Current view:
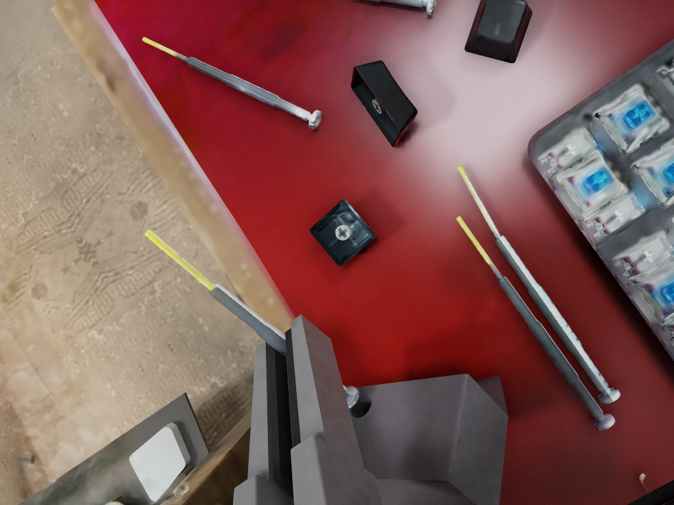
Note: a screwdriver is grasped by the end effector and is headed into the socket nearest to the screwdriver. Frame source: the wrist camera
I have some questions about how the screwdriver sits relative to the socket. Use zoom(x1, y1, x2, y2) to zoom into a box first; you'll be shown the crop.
zoom(310, 360, 410, 460)
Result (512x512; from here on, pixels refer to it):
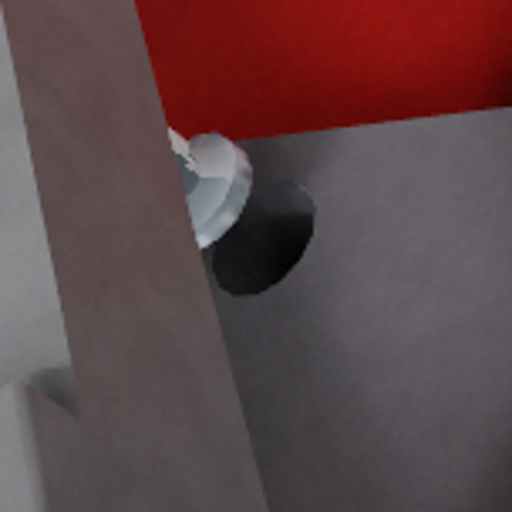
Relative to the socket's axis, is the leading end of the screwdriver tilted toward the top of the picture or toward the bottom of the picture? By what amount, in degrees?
Up, 1°
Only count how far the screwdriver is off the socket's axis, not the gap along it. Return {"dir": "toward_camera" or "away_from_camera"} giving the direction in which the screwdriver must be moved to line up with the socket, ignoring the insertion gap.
{"dir": "toward_camera"}
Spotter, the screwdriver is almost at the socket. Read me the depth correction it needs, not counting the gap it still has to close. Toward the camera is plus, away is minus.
+2.7 mm
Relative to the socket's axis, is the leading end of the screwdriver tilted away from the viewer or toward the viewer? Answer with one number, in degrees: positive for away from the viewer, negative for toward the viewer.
0
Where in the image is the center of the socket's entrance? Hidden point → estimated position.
(263, 237)
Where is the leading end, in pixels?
(210, 201)
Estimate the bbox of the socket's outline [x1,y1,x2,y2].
[213, 181, 314, 295]
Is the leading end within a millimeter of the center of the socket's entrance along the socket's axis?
No
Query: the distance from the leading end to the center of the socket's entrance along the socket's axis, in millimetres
2.7 mm
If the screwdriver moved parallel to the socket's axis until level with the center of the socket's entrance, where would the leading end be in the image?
(237, 224)
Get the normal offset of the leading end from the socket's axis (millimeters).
2.7 mm
